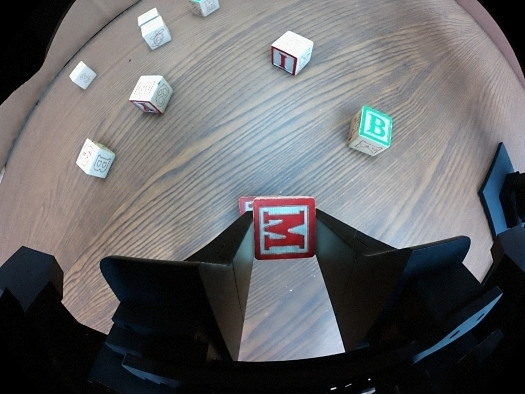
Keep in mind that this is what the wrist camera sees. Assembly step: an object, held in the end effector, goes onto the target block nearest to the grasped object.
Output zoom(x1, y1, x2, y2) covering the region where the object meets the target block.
zoom(190, 130, 350, 290)
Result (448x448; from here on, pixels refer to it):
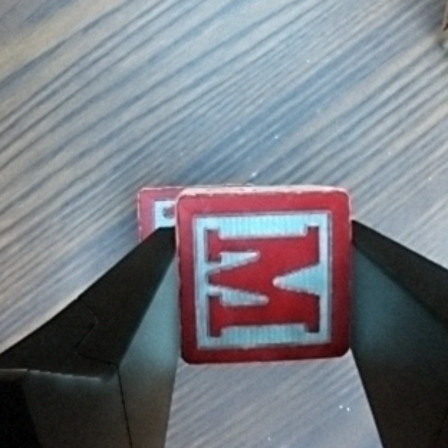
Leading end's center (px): (251, 254)
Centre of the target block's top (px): (198, 245)
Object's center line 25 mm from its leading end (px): (263, 274)
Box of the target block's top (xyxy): [136, 182, 262, 307]
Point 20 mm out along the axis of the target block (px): (194, 247)
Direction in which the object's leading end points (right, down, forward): [0.00, -0.03, 1.00]
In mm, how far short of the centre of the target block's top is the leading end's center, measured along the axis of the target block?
Hard to tell when looking along the axis: probably 5 to 20 mm. A look from the side would help.
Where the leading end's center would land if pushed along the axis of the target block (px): (248, 252)
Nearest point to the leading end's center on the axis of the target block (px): (195, 246)
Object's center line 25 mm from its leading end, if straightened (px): (257, 259)
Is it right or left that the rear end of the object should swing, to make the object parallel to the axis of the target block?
Left
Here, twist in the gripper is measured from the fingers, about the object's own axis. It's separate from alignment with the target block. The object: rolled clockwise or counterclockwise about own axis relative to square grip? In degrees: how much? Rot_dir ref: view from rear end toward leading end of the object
0°
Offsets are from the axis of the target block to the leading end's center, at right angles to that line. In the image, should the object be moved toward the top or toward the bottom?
Top
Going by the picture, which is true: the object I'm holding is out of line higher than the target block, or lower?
lower
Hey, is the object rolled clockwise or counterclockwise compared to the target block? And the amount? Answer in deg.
Clockwise, 1°
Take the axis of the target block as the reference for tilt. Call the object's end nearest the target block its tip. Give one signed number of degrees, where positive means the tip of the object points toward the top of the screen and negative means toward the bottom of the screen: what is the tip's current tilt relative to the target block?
6
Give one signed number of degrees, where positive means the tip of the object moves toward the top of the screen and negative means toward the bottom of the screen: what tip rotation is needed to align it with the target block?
-6
